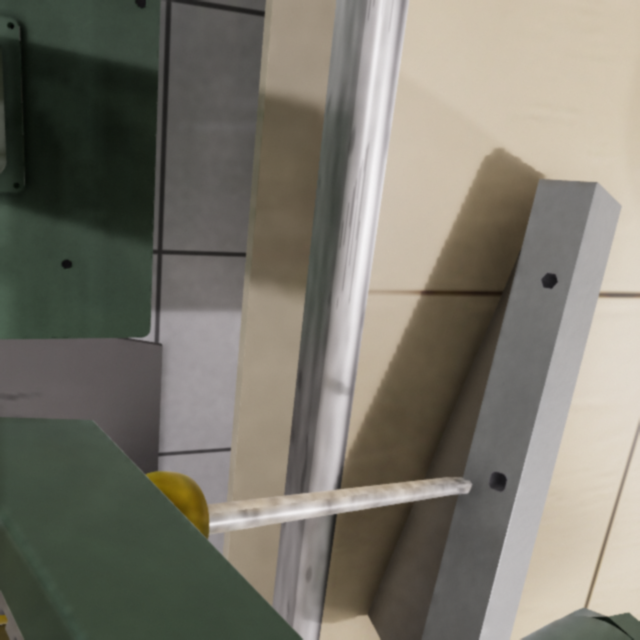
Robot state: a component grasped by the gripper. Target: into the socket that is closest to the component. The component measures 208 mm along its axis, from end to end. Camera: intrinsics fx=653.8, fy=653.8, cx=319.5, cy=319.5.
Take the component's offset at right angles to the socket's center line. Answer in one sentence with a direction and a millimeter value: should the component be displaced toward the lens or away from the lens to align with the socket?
It should be displaced 4.5 mm toward the lens.
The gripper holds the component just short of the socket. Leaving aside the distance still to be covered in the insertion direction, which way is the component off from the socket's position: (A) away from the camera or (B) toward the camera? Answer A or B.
A
